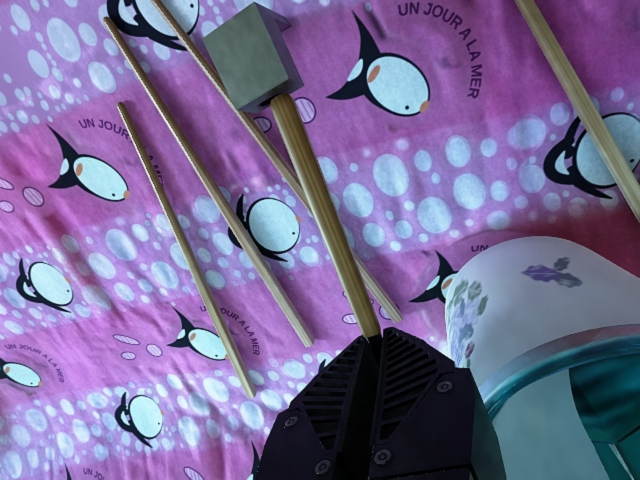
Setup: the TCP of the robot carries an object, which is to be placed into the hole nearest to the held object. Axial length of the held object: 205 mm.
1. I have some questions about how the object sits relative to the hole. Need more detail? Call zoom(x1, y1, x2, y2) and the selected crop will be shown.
zoom(210, 60, 330, 180)
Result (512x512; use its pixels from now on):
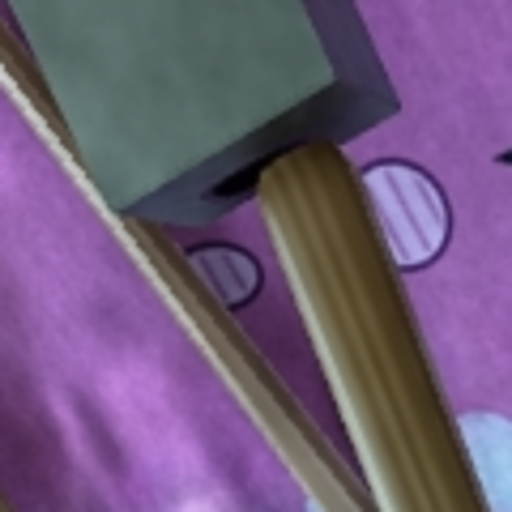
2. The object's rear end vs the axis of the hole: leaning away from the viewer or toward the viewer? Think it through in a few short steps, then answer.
If it were straight, the object would be seen about 76° from end-on
It's seen about 68° from end-on
Its rear end leans 76 - 68 = 8° toward the viewer, so its leading end points away from the viewer
Final answer: Toward
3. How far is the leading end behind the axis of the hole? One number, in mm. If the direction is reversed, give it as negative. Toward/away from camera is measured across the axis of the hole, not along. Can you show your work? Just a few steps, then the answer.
Leading end at x=297, y=157, hole at x=264, y=168
Gap along the axis ≈ 1.7 mm
Pushed straight in, it lands at x=290, y=141
Its miss has a component of 13.7 px toward the viewer
Scale that way ≈ 2.75 px/mm
Offset = 13.7 / 2.75 = 5.0 mm
Final answer: -5.0
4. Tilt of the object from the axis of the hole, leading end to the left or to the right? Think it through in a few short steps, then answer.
Leading end at x=297, y=157
30 mm back along its center line: x=409, y=440
If it were straight, that would be at x=425, y=438
The difference has a component of 15.9 px to the left
At about 10.02 px/mm, that's 15.9 / 10.02 = 1.6 mm
Its rear end leans asin(1.6 / 30) = 3° that way, so its leading end points to the right
Final answer: Right
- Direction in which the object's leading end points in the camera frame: [-0.37, -0.93, 0.00]
